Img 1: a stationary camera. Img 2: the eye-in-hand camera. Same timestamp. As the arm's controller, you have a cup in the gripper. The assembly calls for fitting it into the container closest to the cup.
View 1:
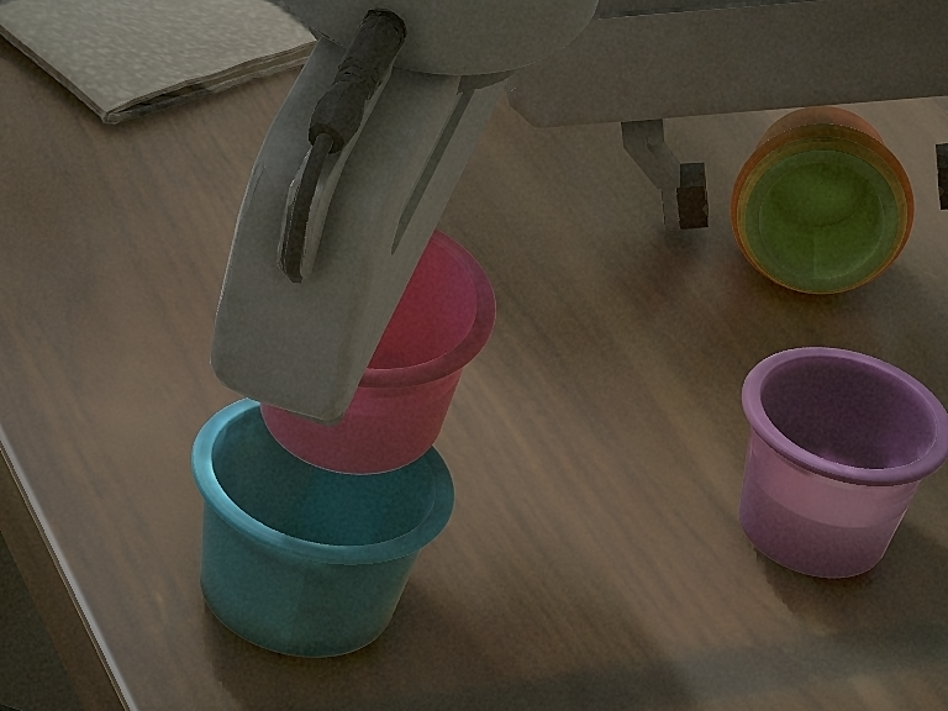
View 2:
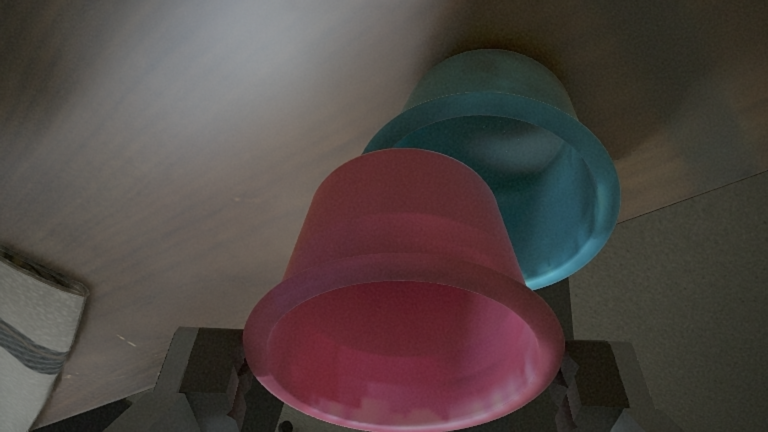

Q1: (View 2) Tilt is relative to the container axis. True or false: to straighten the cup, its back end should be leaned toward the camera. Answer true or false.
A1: true
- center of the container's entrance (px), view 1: (324, 470)
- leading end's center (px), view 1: (350, 410)
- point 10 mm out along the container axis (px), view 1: (331, 442)
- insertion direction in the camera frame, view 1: [-0.20, 0.79, 0.58]
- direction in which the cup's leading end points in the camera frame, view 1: [-0.13, 0.72, 0.68]
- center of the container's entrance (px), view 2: (480, 212)
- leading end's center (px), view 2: (403, 219)
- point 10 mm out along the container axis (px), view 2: (478, 237)
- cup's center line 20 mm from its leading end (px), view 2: (402, 275)
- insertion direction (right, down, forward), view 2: [0.17, -0.67, 0.72]
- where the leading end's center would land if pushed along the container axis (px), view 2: (407, 203)
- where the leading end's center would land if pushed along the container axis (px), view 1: (346, 429)
